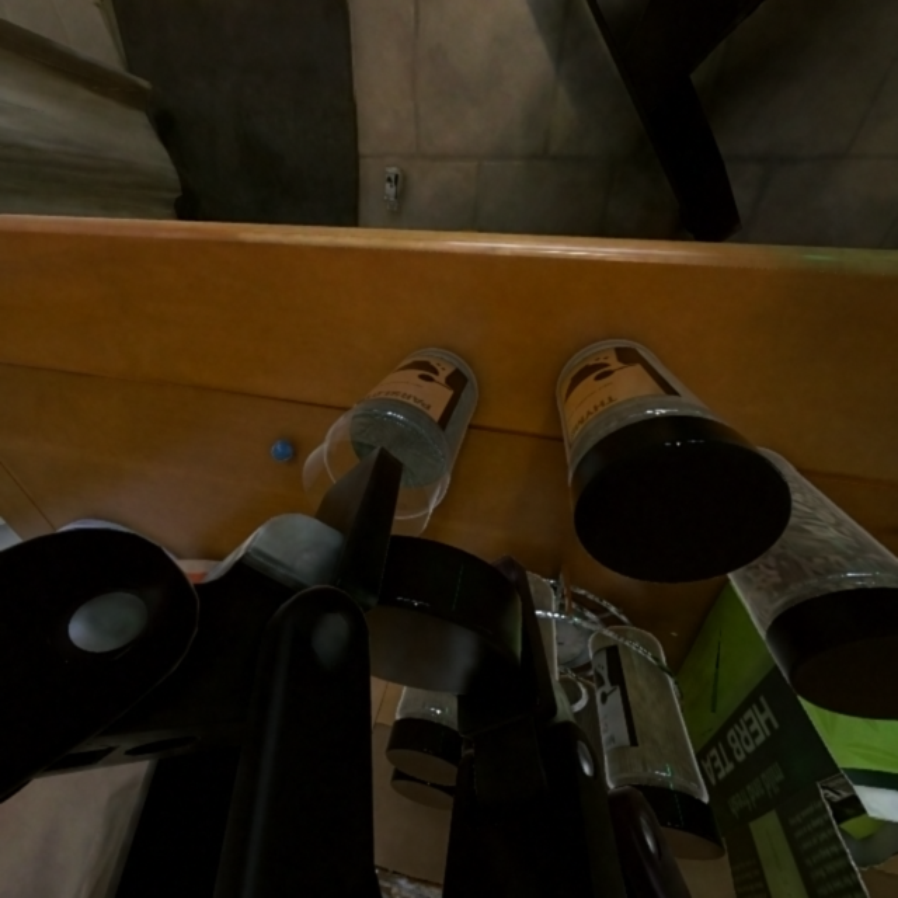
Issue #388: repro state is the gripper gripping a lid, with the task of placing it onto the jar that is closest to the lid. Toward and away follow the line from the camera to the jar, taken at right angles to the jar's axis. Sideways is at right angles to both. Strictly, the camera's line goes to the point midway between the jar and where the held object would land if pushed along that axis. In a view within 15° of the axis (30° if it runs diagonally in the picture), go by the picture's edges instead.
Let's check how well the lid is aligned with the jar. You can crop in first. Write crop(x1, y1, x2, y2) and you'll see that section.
crop(200, 310, 690, 800)
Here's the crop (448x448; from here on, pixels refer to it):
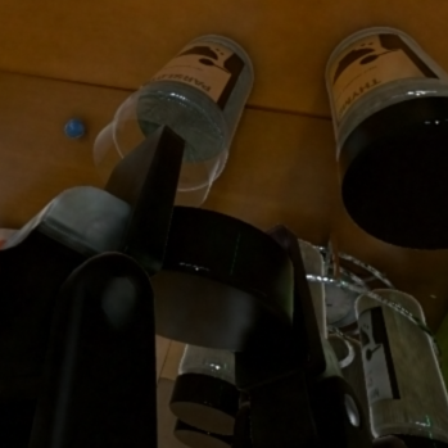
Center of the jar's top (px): (166, 147)
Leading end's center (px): (201, 260)
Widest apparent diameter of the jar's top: 121 px
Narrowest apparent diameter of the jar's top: 90 px
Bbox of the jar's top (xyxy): [111, 93, 224, 192]
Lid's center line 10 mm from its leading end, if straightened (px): (188, 299)
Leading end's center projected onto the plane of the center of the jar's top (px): (232, 164)

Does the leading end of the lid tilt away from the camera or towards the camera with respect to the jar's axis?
Towards

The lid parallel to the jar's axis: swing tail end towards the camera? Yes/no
Yes

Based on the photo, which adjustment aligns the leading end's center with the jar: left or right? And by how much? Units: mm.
Left, 23.8 mm

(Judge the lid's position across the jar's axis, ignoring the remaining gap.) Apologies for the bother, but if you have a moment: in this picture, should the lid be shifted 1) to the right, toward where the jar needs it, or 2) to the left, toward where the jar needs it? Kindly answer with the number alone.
2
